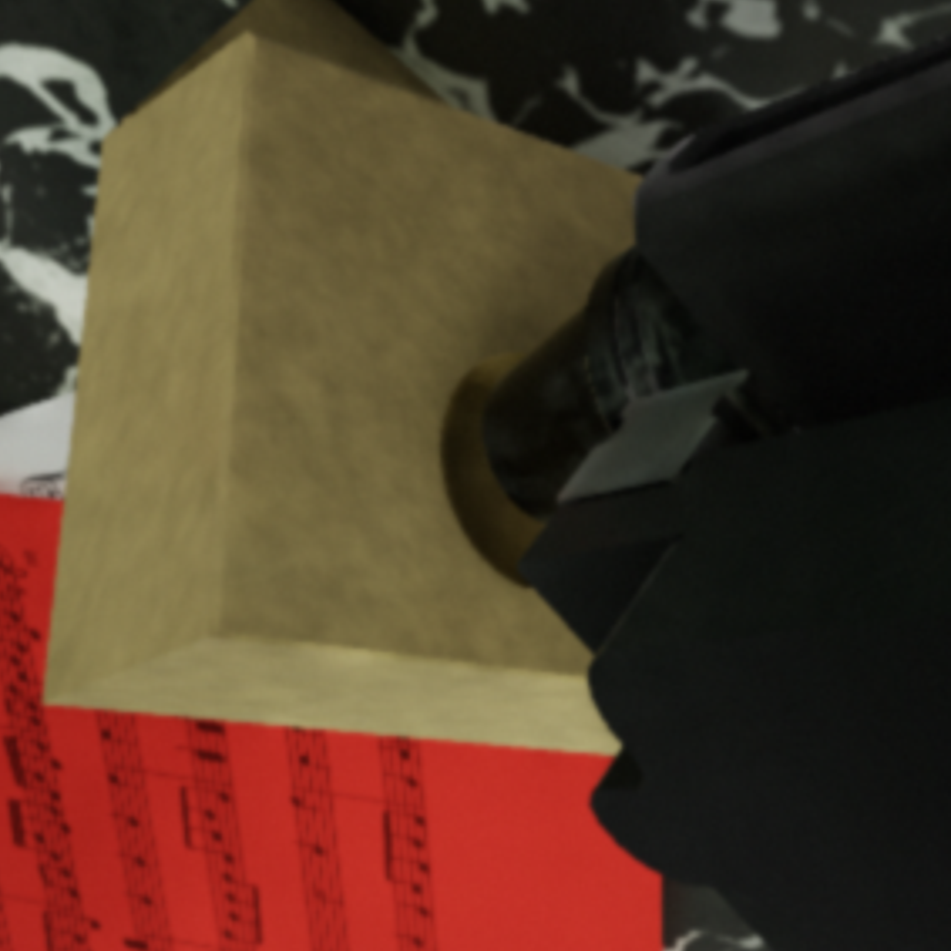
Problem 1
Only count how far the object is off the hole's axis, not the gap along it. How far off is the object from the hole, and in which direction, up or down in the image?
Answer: 2 mm up
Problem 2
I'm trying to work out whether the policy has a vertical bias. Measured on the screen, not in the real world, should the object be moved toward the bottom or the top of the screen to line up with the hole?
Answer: Bottom
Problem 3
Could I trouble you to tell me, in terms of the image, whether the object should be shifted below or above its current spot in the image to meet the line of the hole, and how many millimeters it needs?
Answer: Below, 2 mm
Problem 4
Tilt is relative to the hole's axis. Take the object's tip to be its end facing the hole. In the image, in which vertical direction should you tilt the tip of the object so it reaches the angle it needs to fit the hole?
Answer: Up
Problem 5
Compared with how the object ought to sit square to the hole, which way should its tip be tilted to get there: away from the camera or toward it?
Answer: Away from the camera
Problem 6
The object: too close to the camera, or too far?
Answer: Too close
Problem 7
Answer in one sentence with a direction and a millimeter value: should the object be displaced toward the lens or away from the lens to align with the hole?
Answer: It should be displaced 1 mm away from the lens.
